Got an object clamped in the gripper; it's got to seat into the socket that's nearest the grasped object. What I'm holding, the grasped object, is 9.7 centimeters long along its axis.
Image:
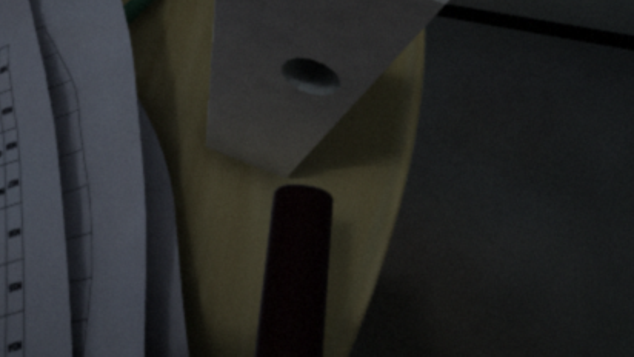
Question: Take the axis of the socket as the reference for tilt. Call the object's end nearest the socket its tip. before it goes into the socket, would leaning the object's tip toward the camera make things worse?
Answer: yes

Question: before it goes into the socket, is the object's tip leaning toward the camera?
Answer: yes

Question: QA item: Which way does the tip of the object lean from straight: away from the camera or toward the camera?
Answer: The tip leans 8° toward the camera.

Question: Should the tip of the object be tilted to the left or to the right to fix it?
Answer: The tip should be tilted to the right.

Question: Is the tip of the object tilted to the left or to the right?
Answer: The tip is tilted to the left.

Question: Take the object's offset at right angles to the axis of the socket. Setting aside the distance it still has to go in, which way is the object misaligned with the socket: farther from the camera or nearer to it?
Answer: Nearer

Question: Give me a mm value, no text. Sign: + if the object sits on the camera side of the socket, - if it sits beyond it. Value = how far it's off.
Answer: 4

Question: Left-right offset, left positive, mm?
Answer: -5 mm
